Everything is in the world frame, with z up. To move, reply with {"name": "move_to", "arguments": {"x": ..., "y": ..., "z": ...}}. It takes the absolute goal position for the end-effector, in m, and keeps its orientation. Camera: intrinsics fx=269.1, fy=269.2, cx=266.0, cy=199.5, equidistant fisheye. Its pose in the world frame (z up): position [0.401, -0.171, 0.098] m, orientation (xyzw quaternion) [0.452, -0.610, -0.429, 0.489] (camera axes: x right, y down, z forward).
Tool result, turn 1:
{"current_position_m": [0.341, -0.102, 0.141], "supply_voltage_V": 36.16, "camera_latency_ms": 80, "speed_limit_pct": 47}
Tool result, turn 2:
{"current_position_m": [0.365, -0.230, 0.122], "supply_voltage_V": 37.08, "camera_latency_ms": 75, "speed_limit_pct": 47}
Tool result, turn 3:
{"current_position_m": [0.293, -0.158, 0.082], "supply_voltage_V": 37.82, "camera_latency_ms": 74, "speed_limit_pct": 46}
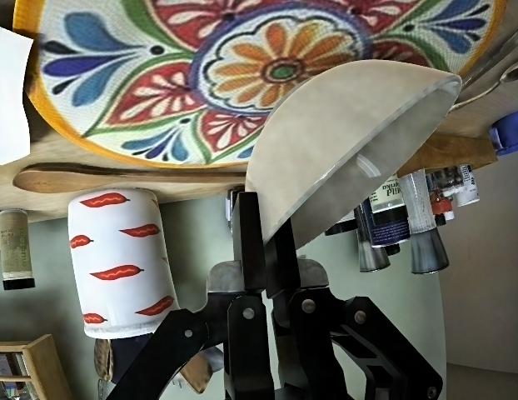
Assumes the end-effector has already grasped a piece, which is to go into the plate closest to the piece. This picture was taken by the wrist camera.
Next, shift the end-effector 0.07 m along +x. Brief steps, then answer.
Now at [0.293, -0.158, 0.082]
Move by [0.070, 0.000, 0.000]
x: 0.293 + 0.070 = 0.363
y: -0.158 + 0.000 = -0.158
z: 0.082 + 0.000 = 0.082
Final answer: {"name": "move_to", "arguments": {"x": 0.363, "y": -0.158, "z": 0.082}}
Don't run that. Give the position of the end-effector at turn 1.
[0.341, -0.102, 0.141]
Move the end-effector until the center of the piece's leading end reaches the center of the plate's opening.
{"name": "move_to", "arguments": {"x": 0.305, "y": -0.150, "z": 0.068}}
